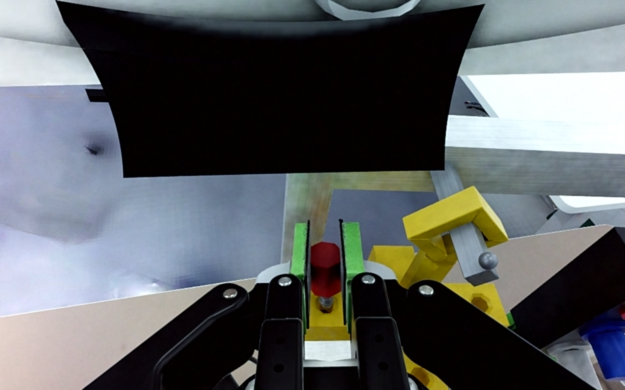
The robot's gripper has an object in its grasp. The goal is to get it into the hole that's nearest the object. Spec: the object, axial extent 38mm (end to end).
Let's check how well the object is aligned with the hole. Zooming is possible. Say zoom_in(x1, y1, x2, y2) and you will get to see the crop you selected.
zoom_in(260, 260, 360, 360)
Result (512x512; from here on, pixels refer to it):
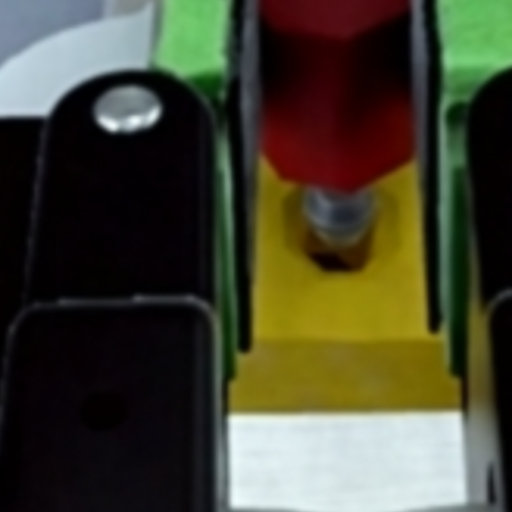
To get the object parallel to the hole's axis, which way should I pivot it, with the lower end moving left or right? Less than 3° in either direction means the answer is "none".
Left
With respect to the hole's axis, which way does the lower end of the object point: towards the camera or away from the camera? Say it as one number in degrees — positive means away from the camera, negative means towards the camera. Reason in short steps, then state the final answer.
Lower end at [340, 234]
30 mm back along its center line: [332, 29]
If it were straight, that would be at [383, 91]
The difference has a component of 49.0 px away from the camera
At about 9.9 px/mm, that's 49.0 / 9.9 = 4.9 mm
Its top leans asin(4.9 / 30) = 9° that way, so its lower end points towards the camera
Final answer: -9
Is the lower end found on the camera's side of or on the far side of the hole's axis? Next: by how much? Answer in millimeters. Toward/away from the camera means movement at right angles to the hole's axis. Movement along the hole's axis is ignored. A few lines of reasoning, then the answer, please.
Lower end at [340, 234], hole at [341, 223]
Gap along the axis ≈ 2.0 mm
Pushed straight in, it lands at [338, 242]
Its miss has a component of 19.4 px towards the camera
Scale that way ≈ 9.31 px/mm
Offset = 19.4 / 9.31 = 2.1 mm
Final answer: 2.1 mm to the camera's side
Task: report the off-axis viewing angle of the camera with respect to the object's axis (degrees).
36
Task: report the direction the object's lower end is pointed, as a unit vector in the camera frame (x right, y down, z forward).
[0.05, 0.79, 0.61]
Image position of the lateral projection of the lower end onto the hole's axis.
[344, 214]
